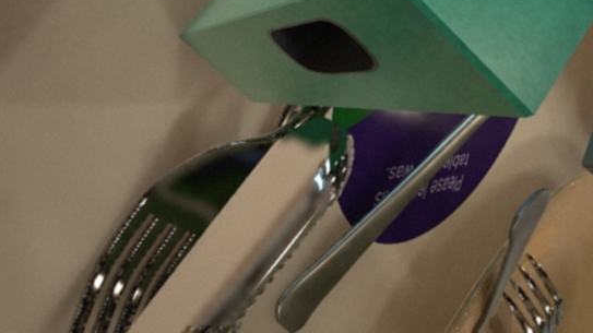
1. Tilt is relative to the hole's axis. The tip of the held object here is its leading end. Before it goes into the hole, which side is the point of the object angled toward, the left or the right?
It's angled toward the right.

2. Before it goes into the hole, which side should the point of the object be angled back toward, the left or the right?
It should be angled back toward the left.

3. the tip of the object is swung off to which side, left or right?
right

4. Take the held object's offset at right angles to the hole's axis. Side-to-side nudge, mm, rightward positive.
-8.1 mm

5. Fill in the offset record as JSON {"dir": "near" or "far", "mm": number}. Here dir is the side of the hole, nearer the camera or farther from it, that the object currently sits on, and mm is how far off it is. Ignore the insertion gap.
{"dir": "far", "mm": 3.2}

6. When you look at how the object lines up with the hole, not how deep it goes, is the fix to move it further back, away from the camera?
No

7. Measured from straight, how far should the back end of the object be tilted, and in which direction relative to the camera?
8.8°, toward the camera

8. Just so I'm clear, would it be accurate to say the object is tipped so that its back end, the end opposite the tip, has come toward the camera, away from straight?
No

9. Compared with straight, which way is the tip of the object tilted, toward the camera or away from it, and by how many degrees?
Toward the camera, 8.8°
